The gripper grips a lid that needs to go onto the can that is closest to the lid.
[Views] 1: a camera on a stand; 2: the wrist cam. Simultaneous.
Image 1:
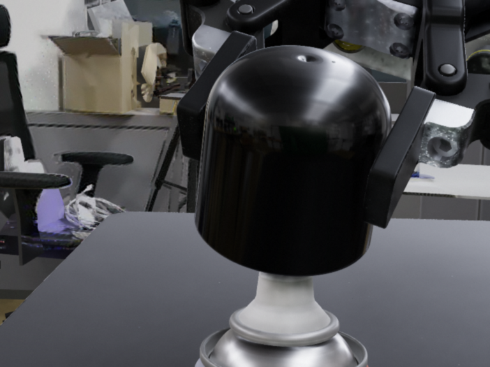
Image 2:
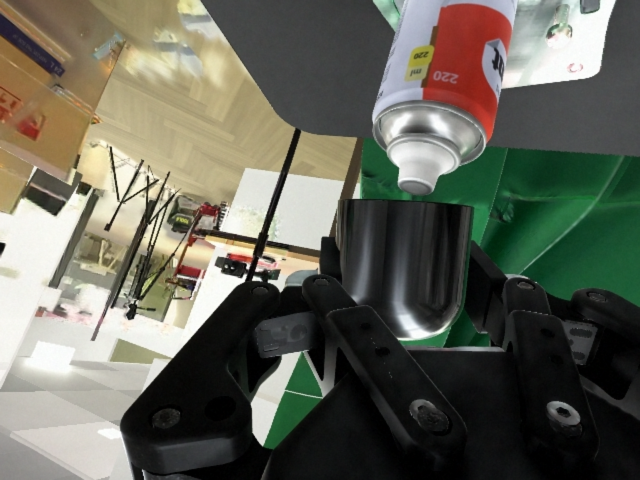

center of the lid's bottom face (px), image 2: (403, 204)
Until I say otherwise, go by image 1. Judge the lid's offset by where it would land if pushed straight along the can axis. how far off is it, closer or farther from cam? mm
farther, 9.6 mm
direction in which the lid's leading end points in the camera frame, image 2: [0.06, -1.00, -0.05]
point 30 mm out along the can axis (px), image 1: (288, 169)
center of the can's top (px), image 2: (415, 188)
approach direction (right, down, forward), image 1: [-0.02, 0.99, 0.16]
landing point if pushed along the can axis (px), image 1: (281, 262)
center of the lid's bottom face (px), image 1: (282, 223)
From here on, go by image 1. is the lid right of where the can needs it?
no
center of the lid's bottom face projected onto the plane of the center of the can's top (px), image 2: (410, 177)
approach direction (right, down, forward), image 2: [0.27, -0.93, 0.24]
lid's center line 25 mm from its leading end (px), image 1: (293, 150)
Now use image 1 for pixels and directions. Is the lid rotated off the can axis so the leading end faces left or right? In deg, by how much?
6° left
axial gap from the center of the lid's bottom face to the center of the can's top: 12.0 mm
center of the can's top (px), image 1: (285, 270)
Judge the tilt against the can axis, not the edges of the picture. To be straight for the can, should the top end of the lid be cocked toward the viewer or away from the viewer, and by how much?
Away from the viewer, 21°
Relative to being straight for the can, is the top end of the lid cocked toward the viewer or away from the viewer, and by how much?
Toward the viewer, 21°
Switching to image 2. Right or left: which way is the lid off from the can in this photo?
It's off to the left.
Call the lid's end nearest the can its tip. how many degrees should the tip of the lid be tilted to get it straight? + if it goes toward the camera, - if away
-19°
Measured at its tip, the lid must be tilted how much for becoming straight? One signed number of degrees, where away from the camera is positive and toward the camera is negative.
+19°
